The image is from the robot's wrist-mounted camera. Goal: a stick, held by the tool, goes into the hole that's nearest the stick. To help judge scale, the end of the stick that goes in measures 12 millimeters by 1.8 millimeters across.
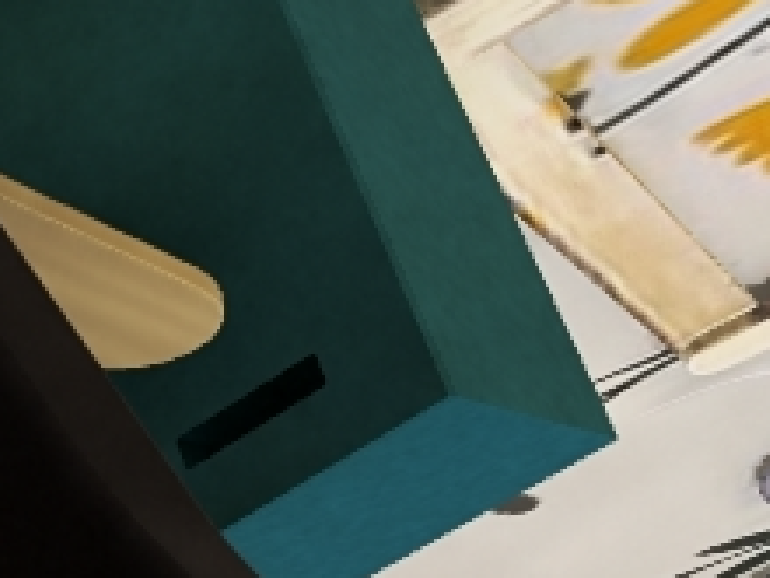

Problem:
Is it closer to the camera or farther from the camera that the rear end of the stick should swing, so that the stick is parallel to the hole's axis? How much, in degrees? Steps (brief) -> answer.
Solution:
If it were straight, the stick would be seen about 38° from end-on
It's seen about 46° from end-on
Its rear end leans 46 - 38 = 8° farther from the camera, so its leading end points closer to the camera
=> 8 degrees closer

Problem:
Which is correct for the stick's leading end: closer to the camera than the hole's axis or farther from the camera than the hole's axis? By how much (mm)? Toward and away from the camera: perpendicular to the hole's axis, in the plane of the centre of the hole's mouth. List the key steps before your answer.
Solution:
Leading end at (189, 341), hole at (249, 412)
Gap along the axis ≈ 9.9 mm
Pushed straight in, it lands at (278, 364)
Its miss has a component of 17.2 px closer to the camera
Scale that way ≈ 12.01 px/mm
Offset = 17.2 / 12.01 = 1.4 mm
=> 1.4 mm closer

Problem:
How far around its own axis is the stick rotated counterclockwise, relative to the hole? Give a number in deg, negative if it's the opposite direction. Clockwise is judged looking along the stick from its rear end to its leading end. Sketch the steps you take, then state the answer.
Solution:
Across its leading end, its midline runs from (188, 329) to (191, 354)
Matched to the hole, that would run from (186, 330) to (192, 353)
So it's rolled about 8° clockwise
=> -8

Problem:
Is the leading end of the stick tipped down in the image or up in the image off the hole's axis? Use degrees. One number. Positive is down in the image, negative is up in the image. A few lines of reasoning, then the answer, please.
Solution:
Leading end at (189, 341)
10 mm back along its center line: (83, 294)
If it were straight, that would be at (91, 316)
The difference has a component of 19.8 px up in the image
At about 16.03 px/mm, that's 19.8 / 16.03 = 1.2 mm
Its rear end leans asin(1.2 / 10) = 7° that way, so its leading end points down in the image
=> 7
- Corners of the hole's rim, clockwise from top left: (175, 439), (314, 351), (328, 384), (186, 471)
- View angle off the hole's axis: 37 degrees
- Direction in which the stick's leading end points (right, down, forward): [0.75, 0.33, 0.57]
